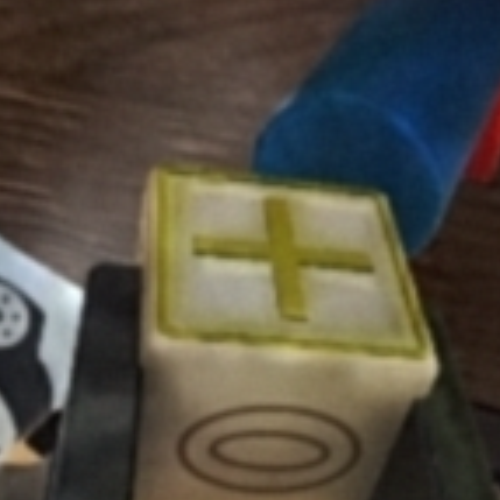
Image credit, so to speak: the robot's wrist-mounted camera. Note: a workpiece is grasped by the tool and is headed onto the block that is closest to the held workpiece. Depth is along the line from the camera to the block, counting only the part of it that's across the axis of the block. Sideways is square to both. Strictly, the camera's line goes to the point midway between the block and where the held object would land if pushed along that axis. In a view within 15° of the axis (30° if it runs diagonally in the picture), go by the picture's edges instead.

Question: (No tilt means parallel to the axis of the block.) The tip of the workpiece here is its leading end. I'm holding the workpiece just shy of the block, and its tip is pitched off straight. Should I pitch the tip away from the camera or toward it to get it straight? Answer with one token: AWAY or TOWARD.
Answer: TOWARD

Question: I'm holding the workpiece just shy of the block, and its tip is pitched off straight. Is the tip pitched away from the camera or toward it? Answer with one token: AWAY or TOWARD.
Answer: AWAY

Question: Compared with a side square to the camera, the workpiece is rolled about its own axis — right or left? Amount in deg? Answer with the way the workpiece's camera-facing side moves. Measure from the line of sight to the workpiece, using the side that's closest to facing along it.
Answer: Right, 14°

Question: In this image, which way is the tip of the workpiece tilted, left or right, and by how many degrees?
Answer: Left, 24 degrees

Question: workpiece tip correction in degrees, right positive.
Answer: 24

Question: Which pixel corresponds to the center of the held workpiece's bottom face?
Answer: [248, 269]

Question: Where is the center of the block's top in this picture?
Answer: [341, 191]

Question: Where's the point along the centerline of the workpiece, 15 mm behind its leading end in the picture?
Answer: [254, 349]

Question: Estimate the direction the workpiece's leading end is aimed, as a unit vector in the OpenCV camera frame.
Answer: [-0.07, -0.65, 0.76]

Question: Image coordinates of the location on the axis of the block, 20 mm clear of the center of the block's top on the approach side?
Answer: [289, 272]

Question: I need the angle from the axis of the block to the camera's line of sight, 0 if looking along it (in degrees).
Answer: 39°

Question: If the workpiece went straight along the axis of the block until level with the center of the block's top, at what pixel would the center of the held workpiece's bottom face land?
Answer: [308, 183]
